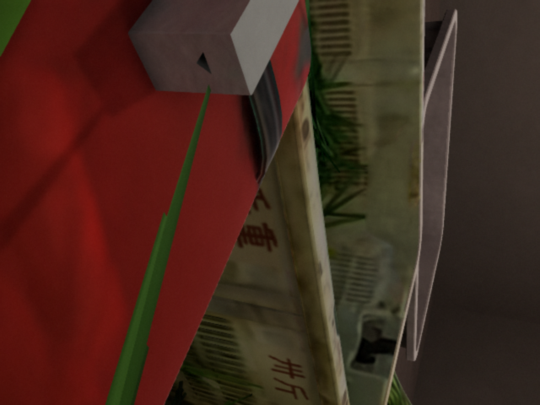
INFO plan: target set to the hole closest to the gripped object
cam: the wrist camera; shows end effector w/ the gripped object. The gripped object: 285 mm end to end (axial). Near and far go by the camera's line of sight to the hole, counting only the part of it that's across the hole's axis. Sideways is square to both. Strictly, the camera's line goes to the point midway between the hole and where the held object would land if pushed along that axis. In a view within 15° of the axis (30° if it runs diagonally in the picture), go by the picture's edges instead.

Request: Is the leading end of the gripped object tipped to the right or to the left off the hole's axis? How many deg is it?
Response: left, 9°
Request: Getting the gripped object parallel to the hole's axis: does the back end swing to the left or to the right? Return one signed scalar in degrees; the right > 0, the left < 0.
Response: -9
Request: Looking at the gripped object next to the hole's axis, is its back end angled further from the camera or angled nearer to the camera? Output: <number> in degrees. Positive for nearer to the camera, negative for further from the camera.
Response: 8
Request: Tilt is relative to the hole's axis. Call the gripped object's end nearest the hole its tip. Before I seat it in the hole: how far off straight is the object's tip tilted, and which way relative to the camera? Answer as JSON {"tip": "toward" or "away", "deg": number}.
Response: {"tip": "away", "deg": 8}
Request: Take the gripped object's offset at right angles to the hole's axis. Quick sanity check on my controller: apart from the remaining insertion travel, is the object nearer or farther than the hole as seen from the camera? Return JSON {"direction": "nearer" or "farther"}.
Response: {"direction": "farther"}
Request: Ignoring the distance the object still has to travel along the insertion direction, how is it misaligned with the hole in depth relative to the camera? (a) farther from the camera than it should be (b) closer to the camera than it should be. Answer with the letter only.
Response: a
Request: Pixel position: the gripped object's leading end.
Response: (208, 87)
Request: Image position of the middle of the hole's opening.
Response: (201, 63)
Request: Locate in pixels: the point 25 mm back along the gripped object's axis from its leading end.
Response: (186, 164)
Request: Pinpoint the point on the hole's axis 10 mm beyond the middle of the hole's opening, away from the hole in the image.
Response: (185, 91)
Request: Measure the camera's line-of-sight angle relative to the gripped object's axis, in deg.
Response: 42°
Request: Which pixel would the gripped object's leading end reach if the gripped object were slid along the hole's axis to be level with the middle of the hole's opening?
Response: (214, 77)
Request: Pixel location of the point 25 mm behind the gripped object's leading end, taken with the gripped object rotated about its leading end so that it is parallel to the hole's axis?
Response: (165, 164)
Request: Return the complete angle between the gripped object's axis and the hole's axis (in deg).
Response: 12°
